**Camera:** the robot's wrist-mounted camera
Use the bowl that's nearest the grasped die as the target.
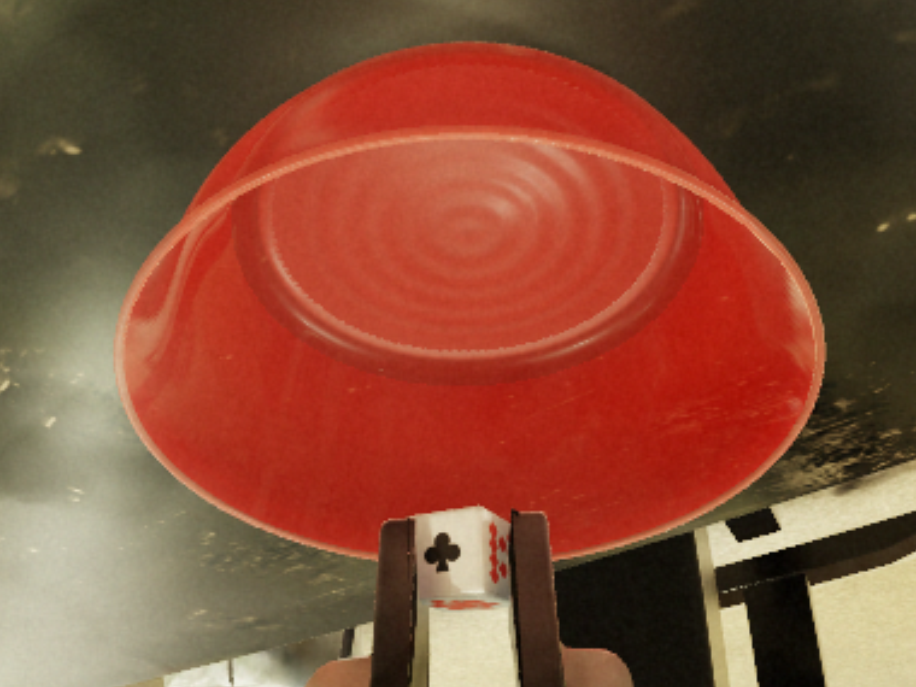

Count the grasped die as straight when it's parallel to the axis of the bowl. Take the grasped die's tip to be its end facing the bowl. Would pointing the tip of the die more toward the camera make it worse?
Yes
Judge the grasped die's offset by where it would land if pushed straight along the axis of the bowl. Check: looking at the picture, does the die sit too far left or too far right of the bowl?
Too far left
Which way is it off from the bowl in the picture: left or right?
Left
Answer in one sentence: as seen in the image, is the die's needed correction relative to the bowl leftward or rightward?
Its needed correction is rightward.
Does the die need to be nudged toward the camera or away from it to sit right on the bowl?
Toward it
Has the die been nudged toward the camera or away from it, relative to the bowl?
Away from it
